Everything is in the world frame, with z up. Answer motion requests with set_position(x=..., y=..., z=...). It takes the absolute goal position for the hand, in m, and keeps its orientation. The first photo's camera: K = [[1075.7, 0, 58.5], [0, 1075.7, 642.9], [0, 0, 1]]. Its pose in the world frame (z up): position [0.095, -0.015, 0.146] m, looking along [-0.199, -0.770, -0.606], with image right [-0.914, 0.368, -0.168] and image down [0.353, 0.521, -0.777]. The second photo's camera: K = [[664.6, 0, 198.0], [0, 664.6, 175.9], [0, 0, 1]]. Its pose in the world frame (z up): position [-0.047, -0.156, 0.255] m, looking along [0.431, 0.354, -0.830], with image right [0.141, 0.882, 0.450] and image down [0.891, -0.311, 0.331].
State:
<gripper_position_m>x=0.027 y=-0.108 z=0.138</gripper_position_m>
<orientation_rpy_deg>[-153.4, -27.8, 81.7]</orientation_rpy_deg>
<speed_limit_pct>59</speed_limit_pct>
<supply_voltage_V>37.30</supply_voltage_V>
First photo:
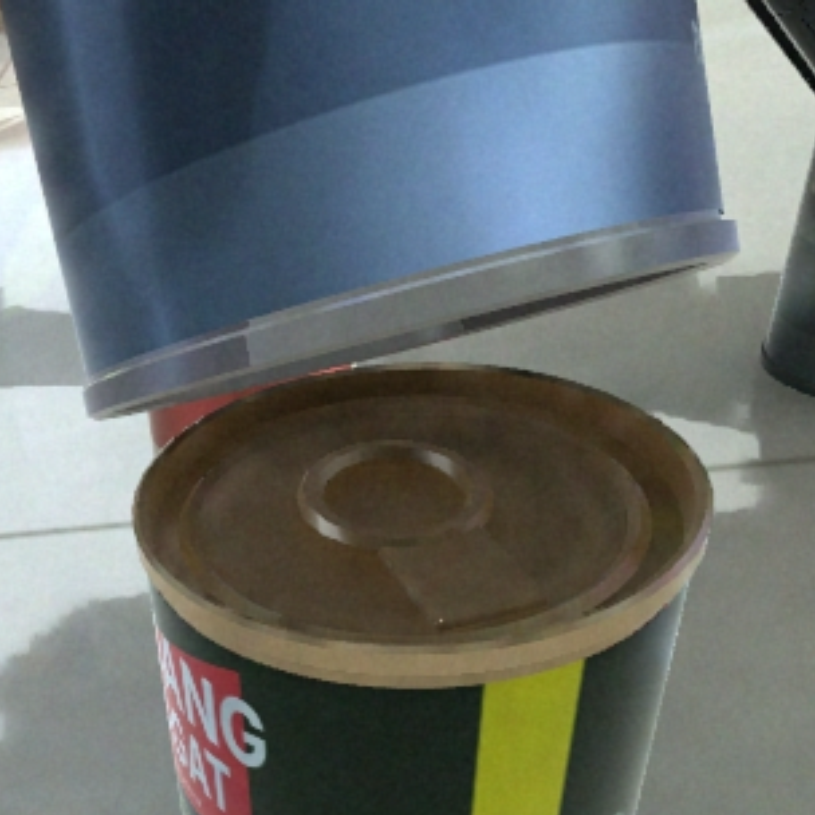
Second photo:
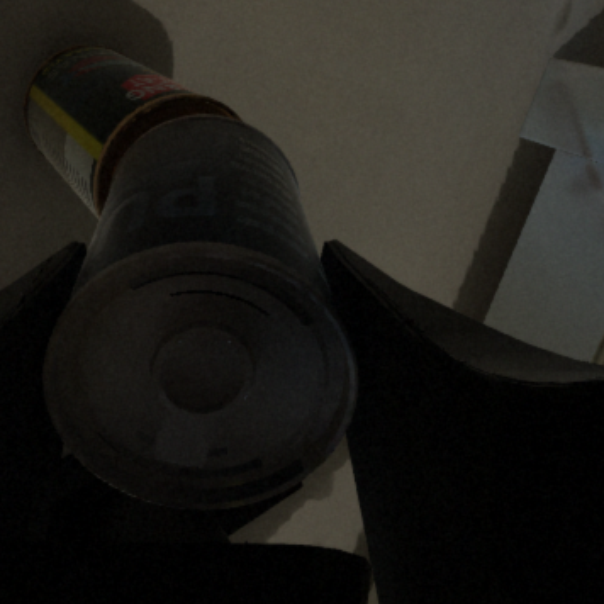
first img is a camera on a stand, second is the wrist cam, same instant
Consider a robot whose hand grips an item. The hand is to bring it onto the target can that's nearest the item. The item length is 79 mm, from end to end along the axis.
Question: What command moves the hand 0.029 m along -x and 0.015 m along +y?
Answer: set_position(x=-0.002, y=-0.093, z=0.138)
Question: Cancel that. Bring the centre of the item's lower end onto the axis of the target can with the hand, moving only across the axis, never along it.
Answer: set_position(x=0.025, y=-0.108, z=0.138)
